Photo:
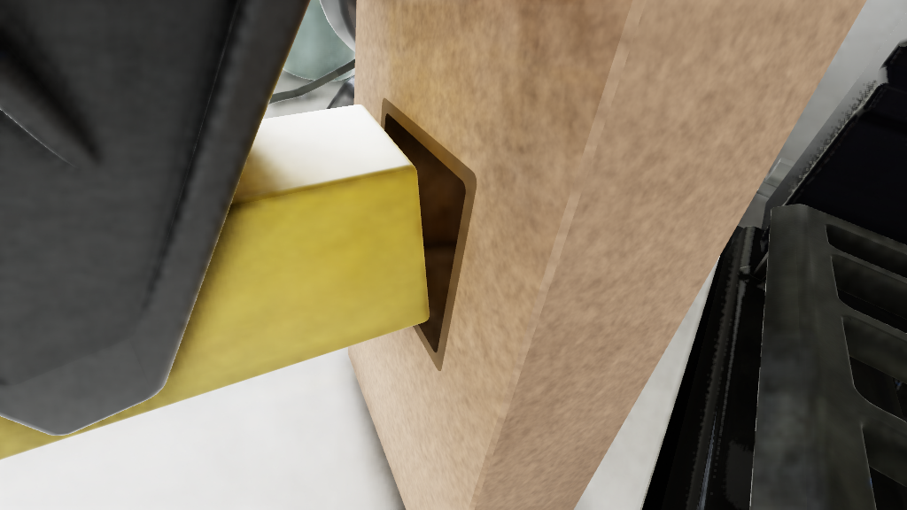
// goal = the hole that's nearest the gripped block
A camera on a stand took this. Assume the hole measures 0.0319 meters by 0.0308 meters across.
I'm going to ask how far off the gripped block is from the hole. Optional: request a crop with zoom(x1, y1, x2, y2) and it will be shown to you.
zoom(120, 0, 620, 500)
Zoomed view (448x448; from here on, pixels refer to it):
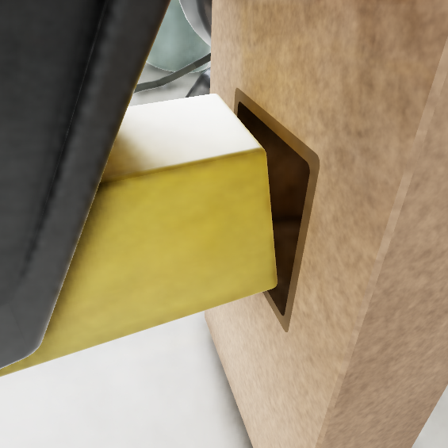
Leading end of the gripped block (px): [248, 186]
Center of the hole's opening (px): [260, 204]
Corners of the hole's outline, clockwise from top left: [238, 99], [311, 165], [283, 318], [230, 226]
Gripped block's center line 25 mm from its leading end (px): [101, 221]
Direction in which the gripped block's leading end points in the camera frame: [0.92, -0.26, 0.30]
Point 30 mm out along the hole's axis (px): [83, 223]
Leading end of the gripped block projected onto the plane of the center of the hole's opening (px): [263, 185]
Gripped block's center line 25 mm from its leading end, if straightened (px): [94, 199]

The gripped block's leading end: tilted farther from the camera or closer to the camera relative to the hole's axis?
Closer

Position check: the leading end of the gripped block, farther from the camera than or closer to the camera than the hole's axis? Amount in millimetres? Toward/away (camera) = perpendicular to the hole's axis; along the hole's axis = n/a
Closer, 2.9 mm

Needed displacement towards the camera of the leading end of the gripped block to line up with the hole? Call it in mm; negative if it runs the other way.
-2.9

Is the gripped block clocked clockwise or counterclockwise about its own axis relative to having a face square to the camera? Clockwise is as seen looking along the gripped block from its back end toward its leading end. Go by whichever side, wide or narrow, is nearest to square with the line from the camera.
Clockwise

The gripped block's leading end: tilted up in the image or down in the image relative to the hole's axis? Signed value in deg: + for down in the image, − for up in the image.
-8.0

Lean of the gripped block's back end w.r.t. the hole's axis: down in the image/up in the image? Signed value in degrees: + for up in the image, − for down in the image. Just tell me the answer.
-8.0

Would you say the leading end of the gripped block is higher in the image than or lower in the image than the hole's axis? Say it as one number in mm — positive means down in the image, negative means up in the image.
-3.5

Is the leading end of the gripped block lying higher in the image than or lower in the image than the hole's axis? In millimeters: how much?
Higher, 3.5 mm
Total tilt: 11.4°
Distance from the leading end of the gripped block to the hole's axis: 4.6 mm
